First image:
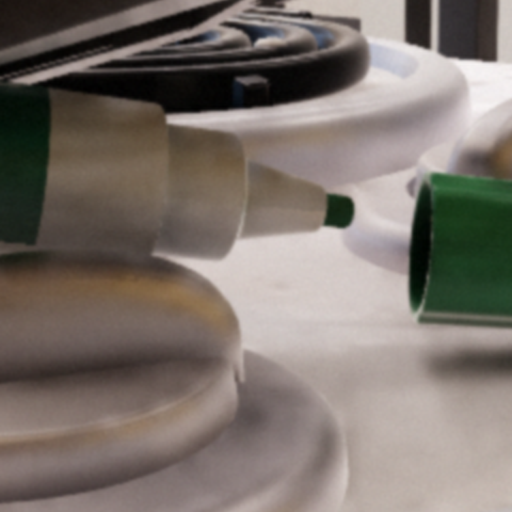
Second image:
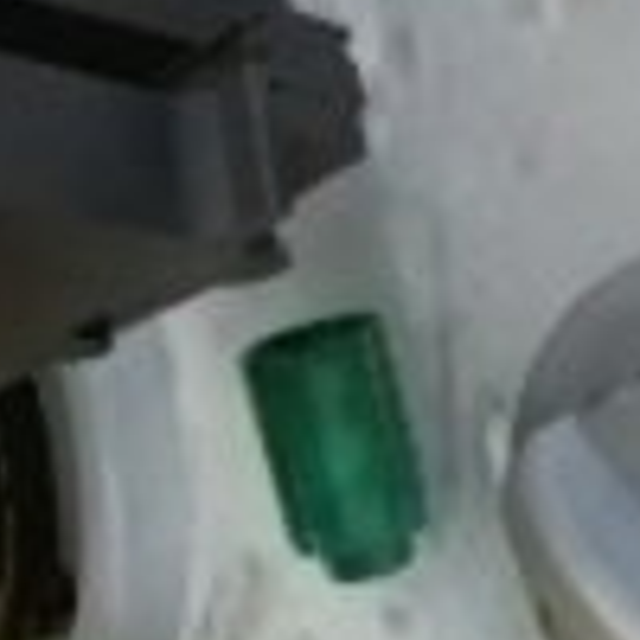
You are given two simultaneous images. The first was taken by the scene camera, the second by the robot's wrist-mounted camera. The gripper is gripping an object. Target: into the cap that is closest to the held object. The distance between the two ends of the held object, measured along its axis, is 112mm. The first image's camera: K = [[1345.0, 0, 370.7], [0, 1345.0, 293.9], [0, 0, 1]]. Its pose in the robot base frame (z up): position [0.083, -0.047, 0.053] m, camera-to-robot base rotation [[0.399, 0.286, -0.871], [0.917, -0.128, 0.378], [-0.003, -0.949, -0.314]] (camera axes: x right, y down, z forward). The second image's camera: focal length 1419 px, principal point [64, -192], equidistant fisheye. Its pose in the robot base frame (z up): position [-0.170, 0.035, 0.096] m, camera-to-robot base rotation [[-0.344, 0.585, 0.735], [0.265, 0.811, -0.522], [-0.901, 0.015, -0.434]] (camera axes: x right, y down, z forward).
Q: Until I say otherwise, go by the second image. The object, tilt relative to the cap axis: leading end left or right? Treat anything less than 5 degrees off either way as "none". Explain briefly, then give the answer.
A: Leading end at [280, 273]
10 mm back along its center line: [238, 188]
If it were straight, that would be at [257, 181]
The difference has a component of 19.6 px left
At about 9.62 px/mm, that's 19.6 / 9.62 = 2.0 mm
Its tail end leans asin(2.0 / 10) = 12° that way, so its leading end points right
Answer: right
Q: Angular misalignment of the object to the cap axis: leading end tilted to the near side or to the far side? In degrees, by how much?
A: near side, 8 degrees
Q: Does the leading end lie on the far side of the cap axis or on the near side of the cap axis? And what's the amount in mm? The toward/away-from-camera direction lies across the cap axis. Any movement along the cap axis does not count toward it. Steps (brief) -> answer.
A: The second image: leading end at [280, 273], cap at [313, 334]
The first image: leading end at [350, 212], cap at [419, 247]
Let g be the gap along the axis, d the offset away from the second image's camera, and s the offset to the right in the second image
s ≈ -1.8 mm
In the second image it looks 7.2 mm out along the axis: 0.98 g + 0.19 d = 7.2
In the first image it looks -3.1 mm across the axis (down is positive): 0.74 d + 0.67 s = -3.1
Solving: g = 7.8 mm, d = -2.6 mm
Answer: near side, 2.6 mm
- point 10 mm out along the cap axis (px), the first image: [328, 239]
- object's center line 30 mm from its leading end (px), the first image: [70, 178]
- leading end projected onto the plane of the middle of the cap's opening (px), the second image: [298, 343]
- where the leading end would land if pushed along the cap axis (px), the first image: [421, 218]
